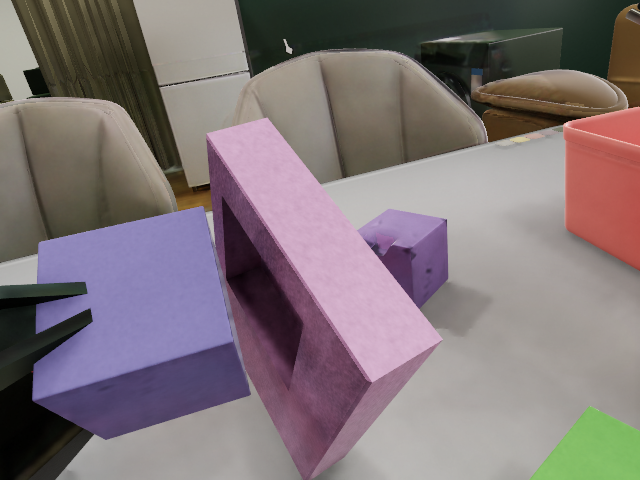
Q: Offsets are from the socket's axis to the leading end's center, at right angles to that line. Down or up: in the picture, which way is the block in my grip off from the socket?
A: up
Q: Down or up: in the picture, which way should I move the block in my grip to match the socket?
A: down
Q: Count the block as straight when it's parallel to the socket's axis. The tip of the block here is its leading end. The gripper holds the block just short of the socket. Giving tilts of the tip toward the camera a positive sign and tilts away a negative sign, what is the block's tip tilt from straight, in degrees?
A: +11.9°
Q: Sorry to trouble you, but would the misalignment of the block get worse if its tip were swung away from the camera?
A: No
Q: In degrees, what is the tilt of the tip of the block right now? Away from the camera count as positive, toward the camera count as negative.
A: -11.9°
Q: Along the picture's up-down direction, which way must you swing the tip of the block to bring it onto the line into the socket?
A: Upward
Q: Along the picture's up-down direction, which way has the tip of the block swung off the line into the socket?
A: Downward
